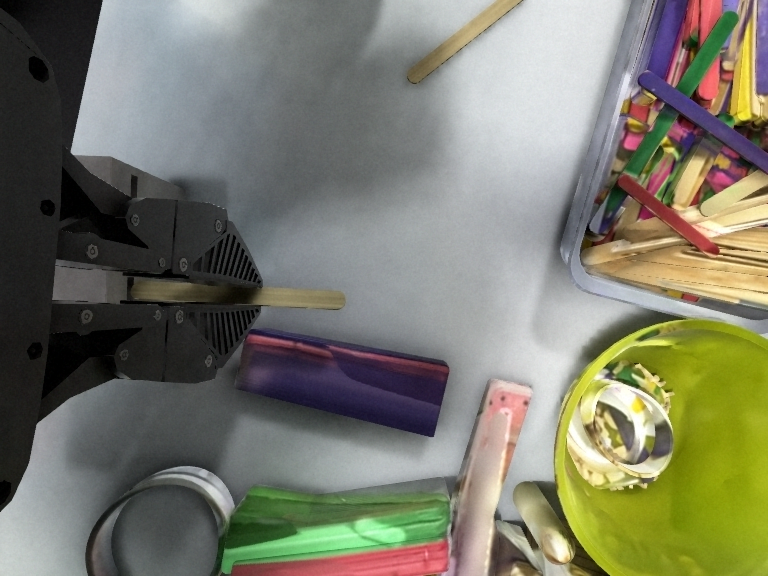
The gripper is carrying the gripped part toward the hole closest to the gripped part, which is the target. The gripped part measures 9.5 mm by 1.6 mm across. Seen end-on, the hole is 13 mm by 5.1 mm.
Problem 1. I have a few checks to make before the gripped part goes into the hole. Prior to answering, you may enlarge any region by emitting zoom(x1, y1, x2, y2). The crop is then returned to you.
zoom(90, 220, 190, 320)
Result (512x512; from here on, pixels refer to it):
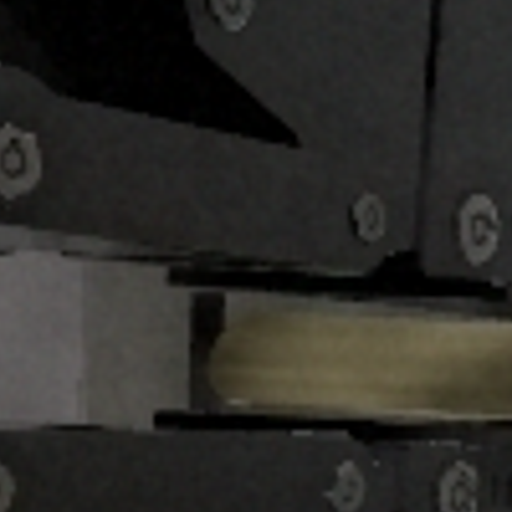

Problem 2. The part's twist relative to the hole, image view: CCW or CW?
CW

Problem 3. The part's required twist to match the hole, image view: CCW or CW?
CCW
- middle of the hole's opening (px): [206, 357]
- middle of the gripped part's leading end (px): [215, 357]
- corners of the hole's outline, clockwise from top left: [191, 292], [225, 293], [220, 421], [187, 424]
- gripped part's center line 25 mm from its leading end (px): [456, 369]
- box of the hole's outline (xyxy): [187, 292, 225, 424]
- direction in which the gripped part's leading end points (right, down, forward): [-1.00, -0.05, 0.07]
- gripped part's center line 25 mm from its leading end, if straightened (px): [462, 368]
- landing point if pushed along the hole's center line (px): [205, 356]
